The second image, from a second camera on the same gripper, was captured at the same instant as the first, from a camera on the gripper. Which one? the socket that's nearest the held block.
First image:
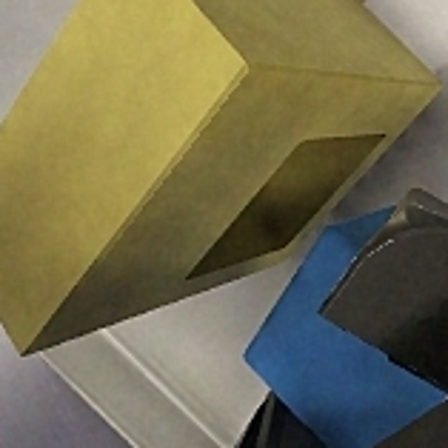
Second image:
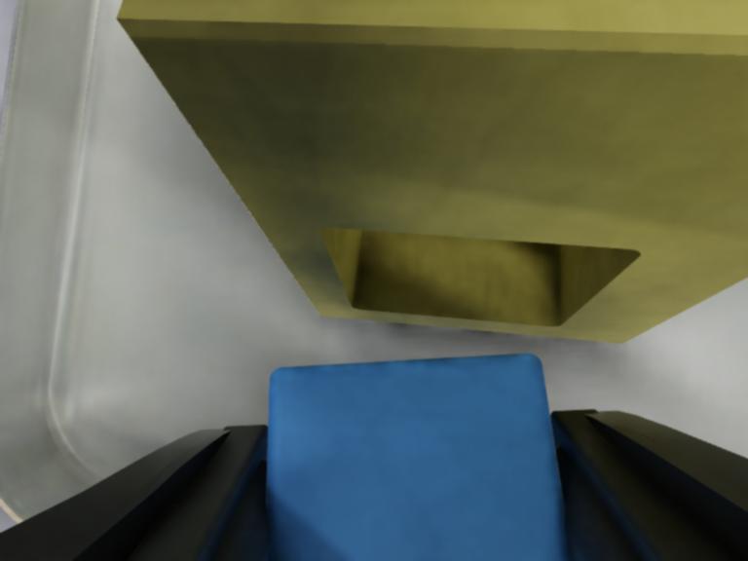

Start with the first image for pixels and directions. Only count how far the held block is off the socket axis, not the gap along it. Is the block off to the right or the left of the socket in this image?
The left
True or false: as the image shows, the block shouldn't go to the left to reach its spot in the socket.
True
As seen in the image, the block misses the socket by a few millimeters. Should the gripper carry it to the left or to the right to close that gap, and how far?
To the right, 5.1 mm
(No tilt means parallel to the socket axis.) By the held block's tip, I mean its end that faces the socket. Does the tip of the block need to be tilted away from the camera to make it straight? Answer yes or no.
no
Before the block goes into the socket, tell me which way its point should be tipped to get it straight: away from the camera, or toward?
Toward
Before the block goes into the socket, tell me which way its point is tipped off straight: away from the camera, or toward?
Away
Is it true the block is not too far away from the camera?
No
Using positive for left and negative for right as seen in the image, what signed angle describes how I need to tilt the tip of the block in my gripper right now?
-8°
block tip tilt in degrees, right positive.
-8
